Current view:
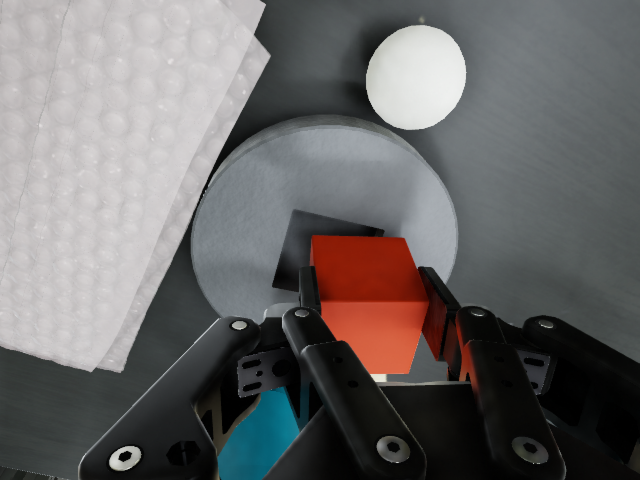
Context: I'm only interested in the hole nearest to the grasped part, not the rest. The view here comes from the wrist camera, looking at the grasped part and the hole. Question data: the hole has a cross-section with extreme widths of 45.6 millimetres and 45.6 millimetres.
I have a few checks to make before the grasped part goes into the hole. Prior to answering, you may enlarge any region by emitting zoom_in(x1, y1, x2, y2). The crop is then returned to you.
zoom_in(220, 130, 520, 430)
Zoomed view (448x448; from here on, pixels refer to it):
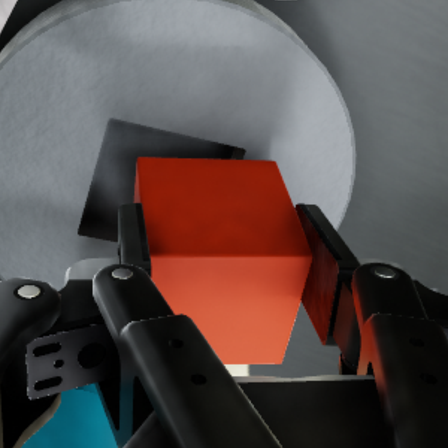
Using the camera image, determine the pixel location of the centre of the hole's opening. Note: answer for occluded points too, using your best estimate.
(159, 193)
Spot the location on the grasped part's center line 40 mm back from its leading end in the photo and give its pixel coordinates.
(217, 304)
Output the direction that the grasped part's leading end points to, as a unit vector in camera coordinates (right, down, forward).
[-0.06, -0.57, 0.82]
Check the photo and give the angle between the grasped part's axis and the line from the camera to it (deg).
40°
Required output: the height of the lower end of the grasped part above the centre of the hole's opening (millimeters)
4.6 mm
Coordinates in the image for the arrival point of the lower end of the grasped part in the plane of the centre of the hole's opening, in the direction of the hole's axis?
(197, 204)
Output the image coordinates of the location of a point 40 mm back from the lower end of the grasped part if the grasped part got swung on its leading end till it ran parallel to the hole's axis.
(217, 294)
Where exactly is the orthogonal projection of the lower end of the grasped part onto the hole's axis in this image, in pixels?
(160, 200)
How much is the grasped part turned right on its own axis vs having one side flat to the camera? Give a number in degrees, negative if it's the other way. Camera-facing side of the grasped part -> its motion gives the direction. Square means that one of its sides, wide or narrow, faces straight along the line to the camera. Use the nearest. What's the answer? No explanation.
15
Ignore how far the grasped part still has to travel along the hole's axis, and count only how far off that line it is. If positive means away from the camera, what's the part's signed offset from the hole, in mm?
+7.1 mm
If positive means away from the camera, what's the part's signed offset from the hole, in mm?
+7.1 mm
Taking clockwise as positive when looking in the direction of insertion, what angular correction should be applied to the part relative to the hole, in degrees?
12°
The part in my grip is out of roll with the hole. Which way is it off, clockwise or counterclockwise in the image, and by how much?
Counterclockwise, by 12°.
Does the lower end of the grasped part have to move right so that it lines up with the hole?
no
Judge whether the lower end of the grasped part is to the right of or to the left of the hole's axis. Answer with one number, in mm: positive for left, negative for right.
-11.9
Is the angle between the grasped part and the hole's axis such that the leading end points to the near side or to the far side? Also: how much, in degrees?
near side, 6°
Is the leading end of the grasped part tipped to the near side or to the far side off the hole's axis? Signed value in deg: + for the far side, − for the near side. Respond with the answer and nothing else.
-6
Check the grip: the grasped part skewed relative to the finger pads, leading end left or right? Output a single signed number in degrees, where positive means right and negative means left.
-1
